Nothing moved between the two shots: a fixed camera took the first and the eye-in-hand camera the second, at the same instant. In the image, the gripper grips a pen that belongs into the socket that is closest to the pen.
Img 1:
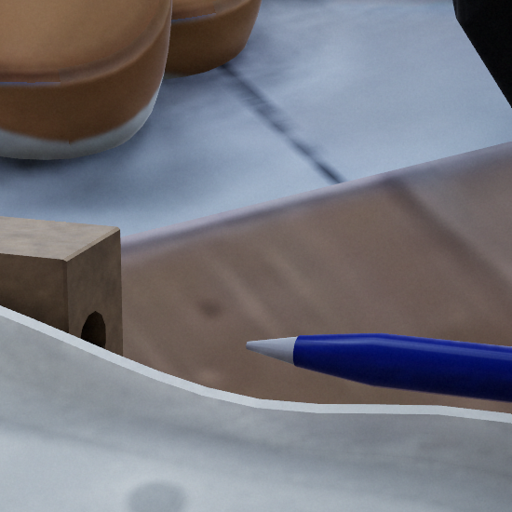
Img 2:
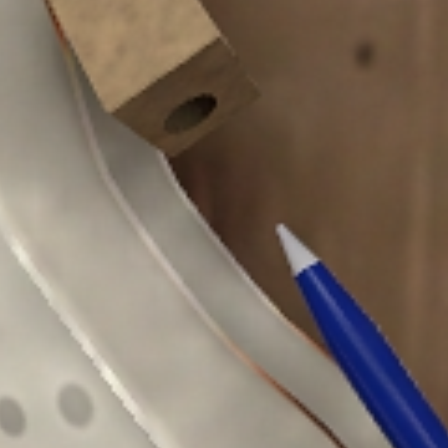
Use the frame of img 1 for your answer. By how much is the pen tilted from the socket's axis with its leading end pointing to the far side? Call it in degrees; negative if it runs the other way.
0.1

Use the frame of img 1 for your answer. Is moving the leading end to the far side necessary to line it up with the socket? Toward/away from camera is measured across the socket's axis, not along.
No

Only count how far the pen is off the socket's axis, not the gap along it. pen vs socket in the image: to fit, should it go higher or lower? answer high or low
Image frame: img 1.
low

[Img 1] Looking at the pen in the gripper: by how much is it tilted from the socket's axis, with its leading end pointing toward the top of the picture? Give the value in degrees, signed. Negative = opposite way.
-0.3
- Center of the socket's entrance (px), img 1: [92, 343]
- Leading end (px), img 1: [247, 345]
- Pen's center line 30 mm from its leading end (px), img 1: [444, 367]
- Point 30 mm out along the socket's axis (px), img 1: [275, 365]
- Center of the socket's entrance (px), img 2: [190, 114]
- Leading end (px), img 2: [279, 226]
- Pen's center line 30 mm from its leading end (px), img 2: [390, 395]
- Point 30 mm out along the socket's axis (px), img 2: [286, 267]
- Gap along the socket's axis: 24.5 mm
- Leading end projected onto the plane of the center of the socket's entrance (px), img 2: [200, 101]
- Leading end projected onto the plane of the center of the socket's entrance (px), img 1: [99, 328]

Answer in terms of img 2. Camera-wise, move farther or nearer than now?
Farther

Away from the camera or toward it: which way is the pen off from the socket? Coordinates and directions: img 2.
toward
